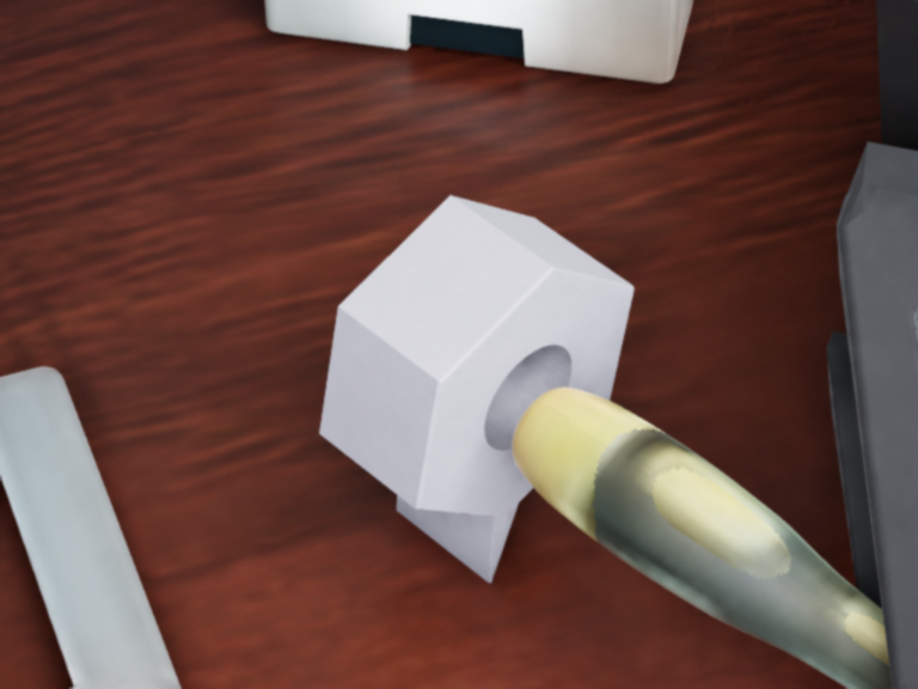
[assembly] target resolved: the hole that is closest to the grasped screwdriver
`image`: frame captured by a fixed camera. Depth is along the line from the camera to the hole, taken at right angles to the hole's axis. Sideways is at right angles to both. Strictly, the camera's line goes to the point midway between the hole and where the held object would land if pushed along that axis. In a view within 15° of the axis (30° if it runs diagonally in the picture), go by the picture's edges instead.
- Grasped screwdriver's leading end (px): [531, 417]
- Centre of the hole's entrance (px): [528, 397]
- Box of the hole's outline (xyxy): [484, 344, 571, 450]
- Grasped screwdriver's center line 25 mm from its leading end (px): [650, 500]
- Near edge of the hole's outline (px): [503, 379]
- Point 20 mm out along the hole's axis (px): [616, 462]
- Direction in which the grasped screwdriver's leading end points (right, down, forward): [-0.75, -0.52, 0.42]
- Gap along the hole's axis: 4 mm
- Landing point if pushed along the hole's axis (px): [511, 403]
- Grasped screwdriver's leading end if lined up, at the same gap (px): [547, 411]
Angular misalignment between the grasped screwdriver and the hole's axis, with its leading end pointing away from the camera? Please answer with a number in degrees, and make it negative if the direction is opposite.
-6
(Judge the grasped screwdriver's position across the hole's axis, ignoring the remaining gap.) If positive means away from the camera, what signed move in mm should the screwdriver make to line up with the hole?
+3 mm
